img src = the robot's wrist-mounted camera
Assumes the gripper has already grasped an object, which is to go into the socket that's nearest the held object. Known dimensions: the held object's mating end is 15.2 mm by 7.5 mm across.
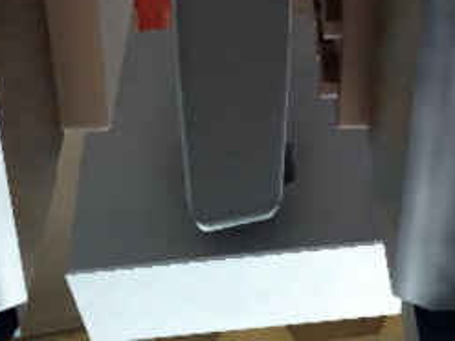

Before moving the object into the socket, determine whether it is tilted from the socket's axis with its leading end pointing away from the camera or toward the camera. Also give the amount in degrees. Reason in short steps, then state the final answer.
If it were straight, the object would be seen about 35° from end-on
It's seen about 33° from end-on
Its rear end leans 35 - 33 = 2° toward the camera, so its leading end points away from the camera
Answer: Away, 2°
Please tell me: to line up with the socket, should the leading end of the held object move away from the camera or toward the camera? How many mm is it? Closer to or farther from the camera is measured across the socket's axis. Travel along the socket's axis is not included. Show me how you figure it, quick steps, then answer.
Leading end at (234, 208), socket at (246, 165)
Gap along the axis ≈ 2.7 mm
Pushed straight in, it lands at (236, 218)
Its miss has a component of 49.4 px toward the camera
Scale that way ≈ 4.96 px/mm
Offset = 49.4 / 4.96 = 10.0 mm
Answer: Away, 10.0 mm
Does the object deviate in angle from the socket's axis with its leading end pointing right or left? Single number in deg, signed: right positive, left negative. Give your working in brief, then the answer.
Leading end at (234, 208)
30 mm back along its center line: (232, 88)
If it were straight, that would be at (212, 87)
The difference has a component of 19.5 px right
At about 6.92 px/mm, that's 19.5 / 6.92 = 2.8 mm
Its rear end leans asin(2.8 / 30) = 5° that way, so its leading end points left
Answer: -5
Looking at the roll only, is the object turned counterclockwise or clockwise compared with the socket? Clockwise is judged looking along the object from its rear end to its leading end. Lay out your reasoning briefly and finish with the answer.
Across its leading end, its midline runs from (193, 217) to (274, 200)
Matched to the socket, that would run from (193, 210) to (275, 207)
So it's rolled about 10° counterclockwise
Answer: Counterclockwise
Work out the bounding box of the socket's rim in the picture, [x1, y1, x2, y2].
[198, 139, 297, 193]
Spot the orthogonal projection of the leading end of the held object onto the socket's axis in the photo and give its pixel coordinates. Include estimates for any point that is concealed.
(245, 156)
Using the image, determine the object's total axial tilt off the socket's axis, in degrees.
6°
